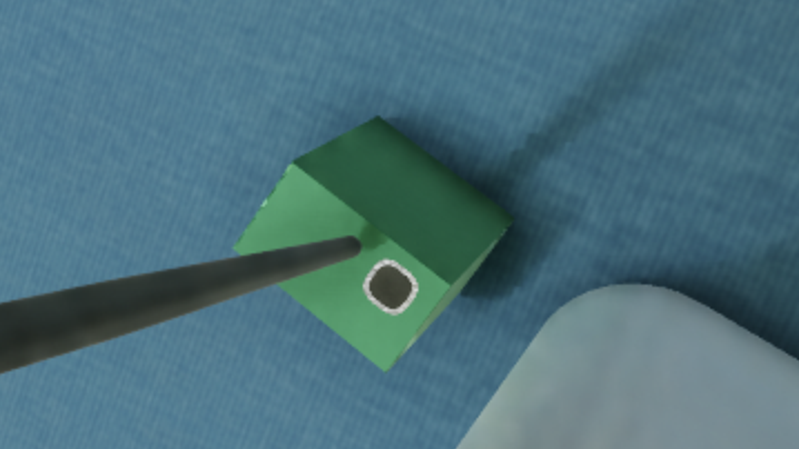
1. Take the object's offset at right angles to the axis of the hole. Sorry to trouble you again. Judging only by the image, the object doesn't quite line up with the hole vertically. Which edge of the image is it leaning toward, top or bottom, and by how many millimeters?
Top, 7 mm
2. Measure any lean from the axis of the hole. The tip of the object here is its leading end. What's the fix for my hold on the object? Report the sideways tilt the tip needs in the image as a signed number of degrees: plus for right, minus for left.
-3°
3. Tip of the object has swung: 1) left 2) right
2
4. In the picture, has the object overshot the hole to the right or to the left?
It has overshot to the left.
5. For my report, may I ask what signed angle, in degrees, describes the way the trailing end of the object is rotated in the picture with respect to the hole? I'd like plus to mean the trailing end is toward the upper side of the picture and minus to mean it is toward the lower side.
+7°
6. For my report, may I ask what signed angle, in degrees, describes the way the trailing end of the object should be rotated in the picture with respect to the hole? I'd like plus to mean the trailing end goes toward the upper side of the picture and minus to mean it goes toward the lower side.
-7°
